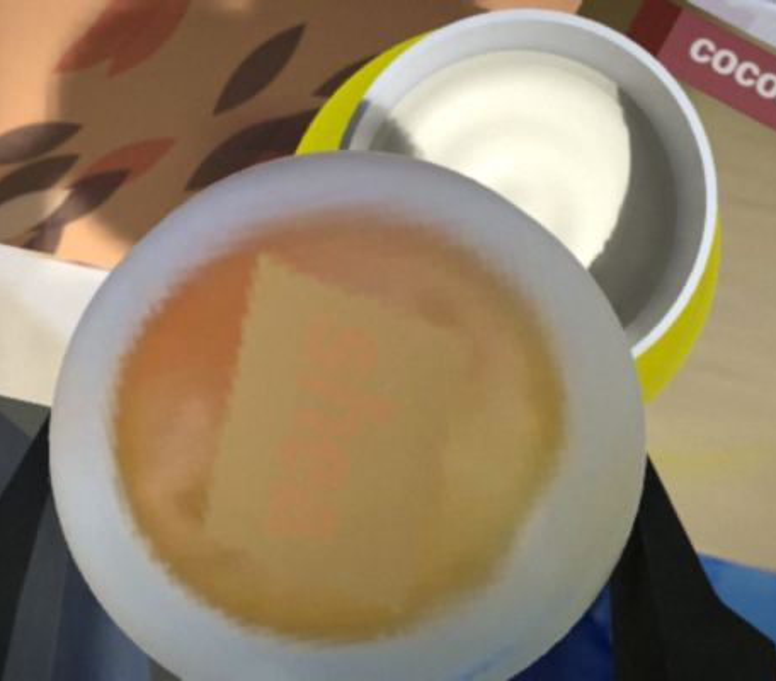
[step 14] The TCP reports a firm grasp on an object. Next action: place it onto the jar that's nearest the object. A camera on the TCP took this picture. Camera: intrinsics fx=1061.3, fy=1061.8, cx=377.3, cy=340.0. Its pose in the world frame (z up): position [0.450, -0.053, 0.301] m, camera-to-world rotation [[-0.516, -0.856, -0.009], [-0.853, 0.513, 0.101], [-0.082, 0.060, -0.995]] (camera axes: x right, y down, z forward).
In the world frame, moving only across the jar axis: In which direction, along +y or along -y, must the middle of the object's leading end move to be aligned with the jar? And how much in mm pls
36 mm -y
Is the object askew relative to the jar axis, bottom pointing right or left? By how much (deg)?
7° left
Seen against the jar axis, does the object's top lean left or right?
right
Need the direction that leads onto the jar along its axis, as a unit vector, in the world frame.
[0.00, 0.00, -1.00]
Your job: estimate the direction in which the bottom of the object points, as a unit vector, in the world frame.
[0.23, 0.01, -0.97]
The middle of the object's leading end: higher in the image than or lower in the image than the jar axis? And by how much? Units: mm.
30 mm lower
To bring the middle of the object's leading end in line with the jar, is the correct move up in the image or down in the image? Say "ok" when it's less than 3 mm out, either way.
up
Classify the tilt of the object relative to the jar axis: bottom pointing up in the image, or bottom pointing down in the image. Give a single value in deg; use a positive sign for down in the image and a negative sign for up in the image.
-11
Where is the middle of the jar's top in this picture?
[520, 204]
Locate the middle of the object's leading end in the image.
[349, 421]
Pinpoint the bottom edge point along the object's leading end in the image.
[348, 661]
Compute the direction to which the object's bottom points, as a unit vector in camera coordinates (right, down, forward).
[-0.04, -0.25, 0.97]
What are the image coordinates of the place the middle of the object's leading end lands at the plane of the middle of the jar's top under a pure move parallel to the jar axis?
[374, 389]
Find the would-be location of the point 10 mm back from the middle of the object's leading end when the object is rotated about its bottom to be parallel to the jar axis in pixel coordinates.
[340, 432]
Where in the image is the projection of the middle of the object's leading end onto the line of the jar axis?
[536, 183]
